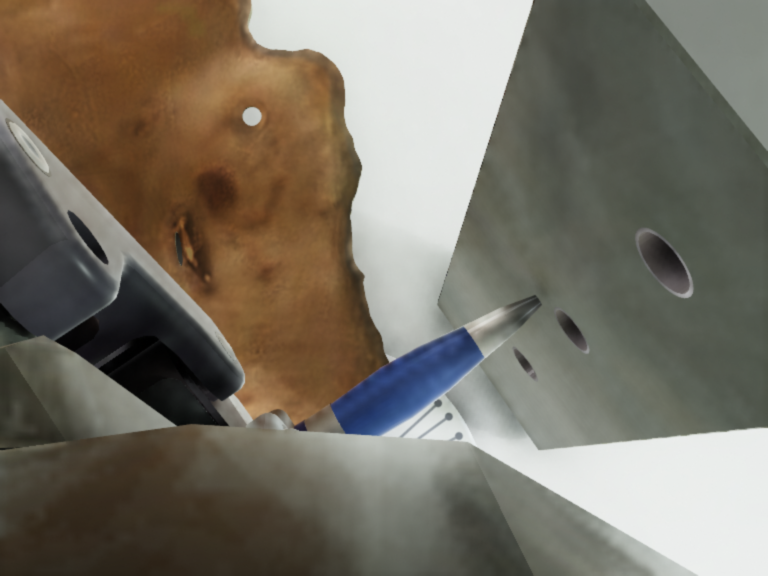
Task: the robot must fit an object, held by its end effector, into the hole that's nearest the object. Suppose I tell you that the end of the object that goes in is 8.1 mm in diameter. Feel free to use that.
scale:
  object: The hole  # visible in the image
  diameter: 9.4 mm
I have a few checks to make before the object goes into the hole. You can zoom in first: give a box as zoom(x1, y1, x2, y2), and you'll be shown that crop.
zoom(420, 170, 640, 390)
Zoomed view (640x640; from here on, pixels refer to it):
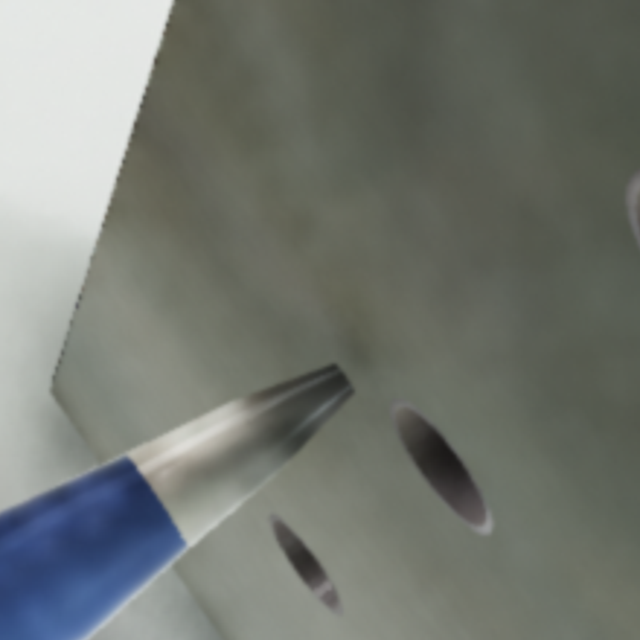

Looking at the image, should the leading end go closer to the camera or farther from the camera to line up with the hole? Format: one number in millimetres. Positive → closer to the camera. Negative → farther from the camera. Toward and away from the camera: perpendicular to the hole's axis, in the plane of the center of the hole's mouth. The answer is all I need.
1.6

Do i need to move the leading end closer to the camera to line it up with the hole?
yes

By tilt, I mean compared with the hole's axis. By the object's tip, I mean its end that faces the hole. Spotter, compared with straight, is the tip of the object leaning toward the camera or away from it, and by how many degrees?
Toward the camera, 7°

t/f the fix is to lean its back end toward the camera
true
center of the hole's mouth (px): (440, 466)
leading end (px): (344, 378)
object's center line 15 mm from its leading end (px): (157, 500)
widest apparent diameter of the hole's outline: 145 px
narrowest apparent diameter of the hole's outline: 38 px
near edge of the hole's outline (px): (457, 456)
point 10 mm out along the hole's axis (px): (317, 550)
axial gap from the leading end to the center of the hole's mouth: 1.4 mm
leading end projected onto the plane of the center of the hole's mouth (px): (361, 366)
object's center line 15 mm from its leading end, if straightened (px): (161, 502)
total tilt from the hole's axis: 7°
